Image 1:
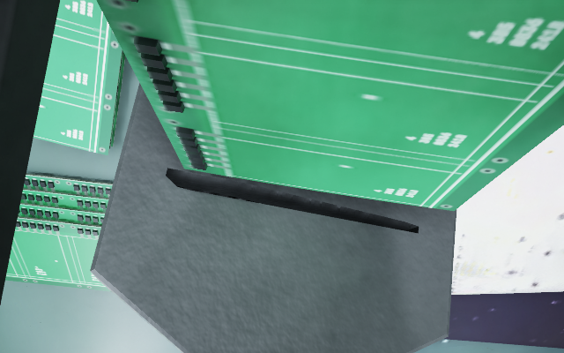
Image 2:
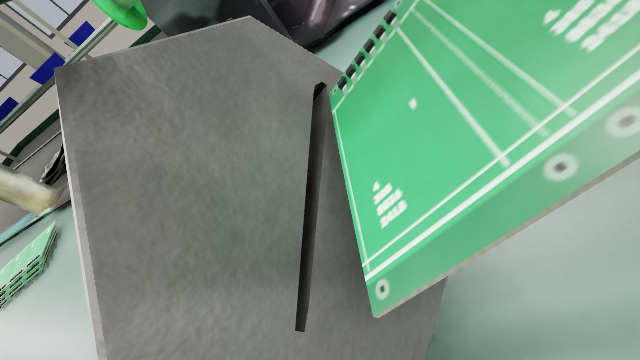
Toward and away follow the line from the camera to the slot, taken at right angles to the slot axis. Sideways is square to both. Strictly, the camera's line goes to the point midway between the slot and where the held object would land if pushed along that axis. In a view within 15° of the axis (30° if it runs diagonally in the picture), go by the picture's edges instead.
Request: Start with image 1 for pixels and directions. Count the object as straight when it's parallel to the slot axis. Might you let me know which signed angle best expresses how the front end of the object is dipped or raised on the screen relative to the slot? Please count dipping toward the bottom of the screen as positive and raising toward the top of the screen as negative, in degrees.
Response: +3°
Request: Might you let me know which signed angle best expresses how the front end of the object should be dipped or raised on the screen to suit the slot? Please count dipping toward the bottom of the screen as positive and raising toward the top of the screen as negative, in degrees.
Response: -3°
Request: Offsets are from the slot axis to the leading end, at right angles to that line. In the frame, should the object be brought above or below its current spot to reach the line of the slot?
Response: Below
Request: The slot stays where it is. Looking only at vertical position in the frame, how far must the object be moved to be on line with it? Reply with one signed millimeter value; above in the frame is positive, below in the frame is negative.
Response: -2.0 mm
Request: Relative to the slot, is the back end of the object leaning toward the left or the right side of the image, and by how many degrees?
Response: Toward the left side, 15 degrees
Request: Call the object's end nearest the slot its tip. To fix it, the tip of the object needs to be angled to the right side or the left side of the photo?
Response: It needs to be angled to the left side.
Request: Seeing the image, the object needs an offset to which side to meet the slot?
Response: The left
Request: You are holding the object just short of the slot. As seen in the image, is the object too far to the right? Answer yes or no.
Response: Yes
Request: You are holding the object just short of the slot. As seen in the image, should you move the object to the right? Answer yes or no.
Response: No
